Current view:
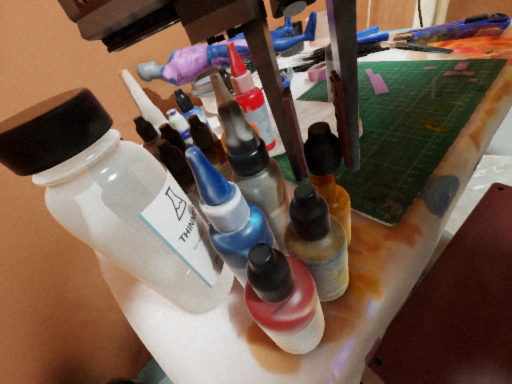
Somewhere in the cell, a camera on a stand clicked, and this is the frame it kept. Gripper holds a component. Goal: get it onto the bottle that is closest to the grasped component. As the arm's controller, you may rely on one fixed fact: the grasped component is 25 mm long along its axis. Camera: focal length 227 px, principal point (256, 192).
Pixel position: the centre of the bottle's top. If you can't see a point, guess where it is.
(322, 178)

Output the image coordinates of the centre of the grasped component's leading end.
(324, 164)

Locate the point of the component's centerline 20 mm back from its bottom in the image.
(319, 135)

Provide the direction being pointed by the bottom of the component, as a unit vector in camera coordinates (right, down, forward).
[0.34, 0.66, 0.67]

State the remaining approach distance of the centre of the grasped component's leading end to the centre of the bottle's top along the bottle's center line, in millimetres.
11.4 mm

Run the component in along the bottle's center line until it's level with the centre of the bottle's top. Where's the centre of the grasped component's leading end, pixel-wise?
(325, 179)

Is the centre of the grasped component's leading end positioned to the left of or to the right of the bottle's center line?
right

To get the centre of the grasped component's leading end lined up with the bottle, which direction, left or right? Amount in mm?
left, 2.0 mm

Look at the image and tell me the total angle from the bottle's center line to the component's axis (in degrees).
3°
